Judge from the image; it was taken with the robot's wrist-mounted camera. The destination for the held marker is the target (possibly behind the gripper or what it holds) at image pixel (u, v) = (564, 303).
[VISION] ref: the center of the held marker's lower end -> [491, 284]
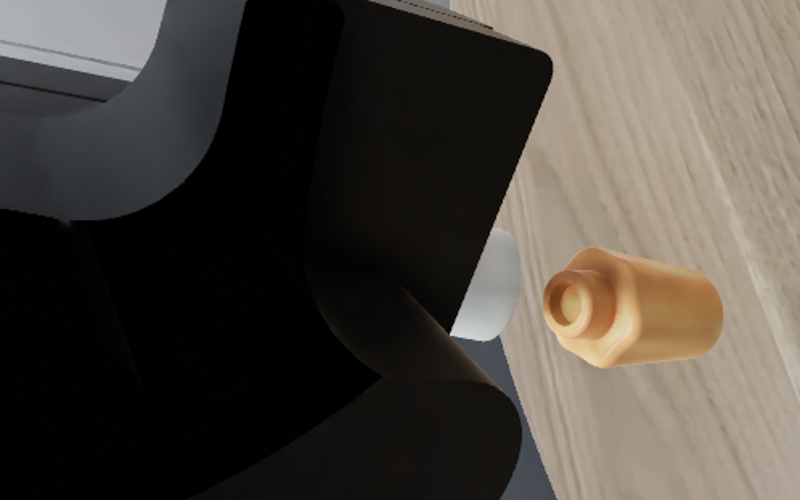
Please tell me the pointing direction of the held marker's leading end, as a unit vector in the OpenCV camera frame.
[0.93, 0.23, 0.30]
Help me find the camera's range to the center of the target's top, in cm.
13.7 cm
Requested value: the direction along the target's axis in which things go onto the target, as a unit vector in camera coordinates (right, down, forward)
[0.87, 0.15, 0.47]
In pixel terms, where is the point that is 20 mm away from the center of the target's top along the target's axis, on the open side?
[465, 295]
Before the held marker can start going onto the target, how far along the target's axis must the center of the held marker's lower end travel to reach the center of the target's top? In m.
0.0125 m
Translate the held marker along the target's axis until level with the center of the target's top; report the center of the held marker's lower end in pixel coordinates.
[550, 289]
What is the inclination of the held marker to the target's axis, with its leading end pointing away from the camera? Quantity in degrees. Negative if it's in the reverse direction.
-10
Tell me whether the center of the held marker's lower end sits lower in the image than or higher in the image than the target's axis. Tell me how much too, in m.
higher, 0.0019 m
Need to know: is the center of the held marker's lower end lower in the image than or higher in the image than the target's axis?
higher
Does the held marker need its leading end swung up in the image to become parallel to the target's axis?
yes
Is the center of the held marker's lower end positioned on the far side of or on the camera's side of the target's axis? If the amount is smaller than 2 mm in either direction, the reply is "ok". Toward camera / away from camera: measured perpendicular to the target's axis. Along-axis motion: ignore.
far side
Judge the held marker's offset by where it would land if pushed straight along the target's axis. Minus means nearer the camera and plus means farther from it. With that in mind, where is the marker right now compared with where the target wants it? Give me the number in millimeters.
+3.3 mm
